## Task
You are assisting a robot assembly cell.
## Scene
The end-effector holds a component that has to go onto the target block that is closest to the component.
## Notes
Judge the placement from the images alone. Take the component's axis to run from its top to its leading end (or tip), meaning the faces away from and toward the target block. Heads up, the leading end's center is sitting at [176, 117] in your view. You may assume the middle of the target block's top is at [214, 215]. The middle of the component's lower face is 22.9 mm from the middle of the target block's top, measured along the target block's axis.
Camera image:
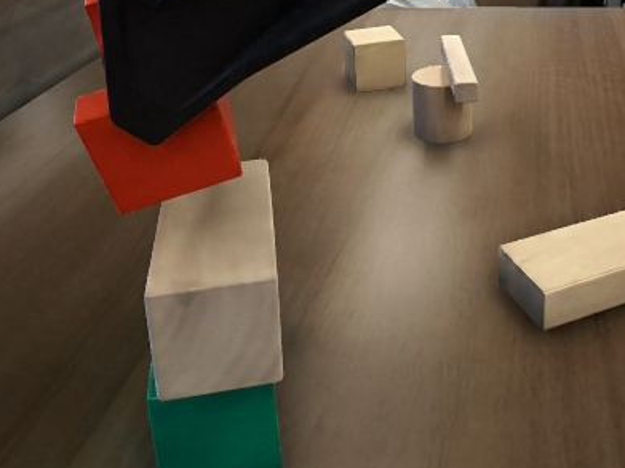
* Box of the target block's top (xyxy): [140, 156, 278, 296]
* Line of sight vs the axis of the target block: 61°
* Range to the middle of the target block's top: 20.9 cm
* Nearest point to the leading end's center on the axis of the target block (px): [204, 134]
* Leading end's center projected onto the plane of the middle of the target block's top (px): [186, 195]
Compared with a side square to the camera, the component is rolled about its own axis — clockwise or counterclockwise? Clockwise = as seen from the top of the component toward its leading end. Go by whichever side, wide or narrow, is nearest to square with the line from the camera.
Clockwise
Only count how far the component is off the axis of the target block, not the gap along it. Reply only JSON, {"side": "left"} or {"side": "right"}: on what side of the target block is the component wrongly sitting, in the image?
{"side": "left"}
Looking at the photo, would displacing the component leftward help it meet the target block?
No
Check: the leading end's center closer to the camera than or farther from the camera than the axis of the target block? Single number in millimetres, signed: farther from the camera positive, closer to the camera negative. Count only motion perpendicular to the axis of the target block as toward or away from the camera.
+14
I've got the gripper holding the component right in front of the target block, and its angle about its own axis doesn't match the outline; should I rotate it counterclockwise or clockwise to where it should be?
Rotate it 3° clockwise.
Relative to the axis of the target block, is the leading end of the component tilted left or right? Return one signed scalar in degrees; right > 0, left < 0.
+12
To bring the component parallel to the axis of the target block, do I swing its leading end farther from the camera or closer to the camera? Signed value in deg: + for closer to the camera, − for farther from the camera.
+16
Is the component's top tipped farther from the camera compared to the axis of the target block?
No
